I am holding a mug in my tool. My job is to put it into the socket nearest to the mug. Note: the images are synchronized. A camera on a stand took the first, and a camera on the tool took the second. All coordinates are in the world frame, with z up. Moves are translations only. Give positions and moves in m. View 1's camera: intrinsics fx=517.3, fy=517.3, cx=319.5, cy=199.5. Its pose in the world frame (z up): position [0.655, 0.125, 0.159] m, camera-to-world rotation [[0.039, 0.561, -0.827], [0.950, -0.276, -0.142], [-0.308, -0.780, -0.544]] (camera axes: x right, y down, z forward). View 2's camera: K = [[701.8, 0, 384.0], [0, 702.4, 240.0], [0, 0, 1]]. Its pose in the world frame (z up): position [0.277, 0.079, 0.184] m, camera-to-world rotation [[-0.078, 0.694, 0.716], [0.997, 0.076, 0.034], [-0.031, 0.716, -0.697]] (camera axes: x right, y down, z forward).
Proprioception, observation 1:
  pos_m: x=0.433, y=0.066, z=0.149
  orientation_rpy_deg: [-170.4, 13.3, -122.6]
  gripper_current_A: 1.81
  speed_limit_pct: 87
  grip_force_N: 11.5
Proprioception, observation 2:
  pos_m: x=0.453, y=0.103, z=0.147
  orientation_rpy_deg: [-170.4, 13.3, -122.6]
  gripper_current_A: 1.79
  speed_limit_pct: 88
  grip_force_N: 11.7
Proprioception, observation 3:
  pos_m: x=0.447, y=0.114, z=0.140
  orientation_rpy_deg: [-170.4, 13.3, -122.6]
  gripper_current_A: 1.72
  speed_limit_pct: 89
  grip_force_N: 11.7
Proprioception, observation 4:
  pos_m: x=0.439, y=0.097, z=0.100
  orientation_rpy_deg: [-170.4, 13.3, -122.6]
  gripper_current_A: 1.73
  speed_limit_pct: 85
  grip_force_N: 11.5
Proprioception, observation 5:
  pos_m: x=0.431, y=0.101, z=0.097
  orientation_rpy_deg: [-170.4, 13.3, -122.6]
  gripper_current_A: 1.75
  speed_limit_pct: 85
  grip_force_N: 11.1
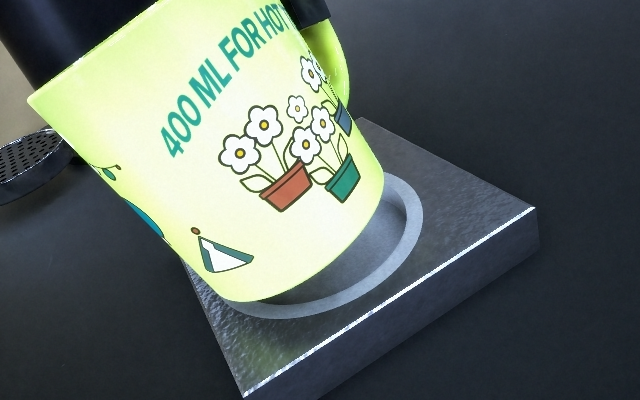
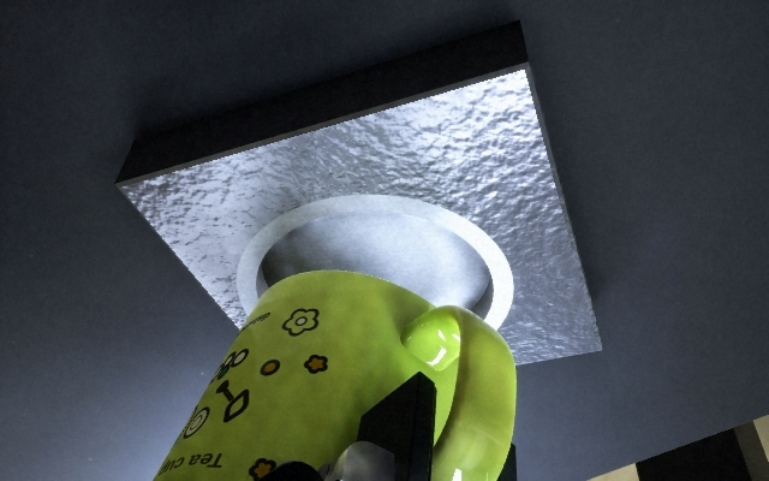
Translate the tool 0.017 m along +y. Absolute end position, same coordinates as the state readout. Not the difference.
x=0.431, y=0.118, z=0.097
